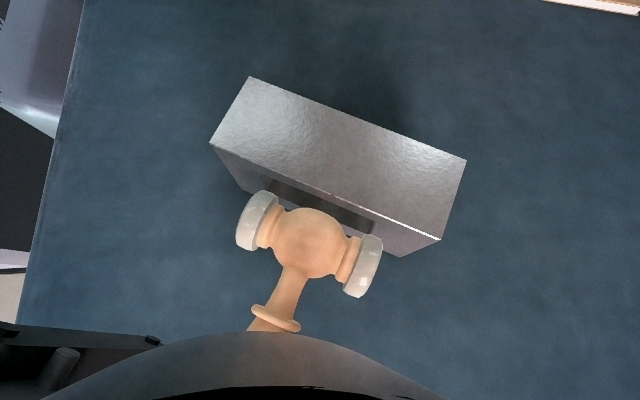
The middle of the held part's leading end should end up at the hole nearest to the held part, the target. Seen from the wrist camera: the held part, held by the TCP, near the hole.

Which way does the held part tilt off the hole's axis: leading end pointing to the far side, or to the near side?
far side

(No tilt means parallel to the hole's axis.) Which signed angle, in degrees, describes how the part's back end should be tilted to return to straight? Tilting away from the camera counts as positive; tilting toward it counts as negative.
+3°

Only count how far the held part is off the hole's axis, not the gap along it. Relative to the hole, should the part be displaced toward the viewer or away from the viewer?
Away from the viewer

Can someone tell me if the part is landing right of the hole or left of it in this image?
It's landing right of it.

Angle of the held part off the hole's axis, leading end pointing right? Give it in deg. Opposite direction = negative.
-1

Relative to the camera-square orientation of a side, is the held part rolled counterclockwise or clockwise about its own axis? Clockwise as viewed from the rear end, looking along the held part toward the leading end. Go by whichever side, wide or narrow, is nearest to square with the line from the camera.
counterclockwise

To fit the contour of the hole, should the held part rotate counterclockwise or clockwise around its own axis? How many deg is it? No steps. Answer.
1° counterclockwise
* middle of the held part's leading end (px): (321, 212)
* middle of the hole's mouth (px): (317, 205)
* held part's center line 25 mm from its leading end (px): (303, 254)
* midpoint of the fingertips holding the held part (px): (243, 390)
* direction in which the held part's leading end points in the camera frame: [0.39, -0.87, 0.32]
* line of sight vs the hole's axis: 75°
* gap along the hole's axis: 6.0 mm
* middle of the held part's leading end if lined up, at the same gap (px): (313, 214)
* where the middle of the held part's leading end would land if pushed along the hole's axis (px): (325, 203)
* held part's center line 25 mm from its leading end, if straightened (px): (303, 254)
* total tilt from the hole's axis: 3°
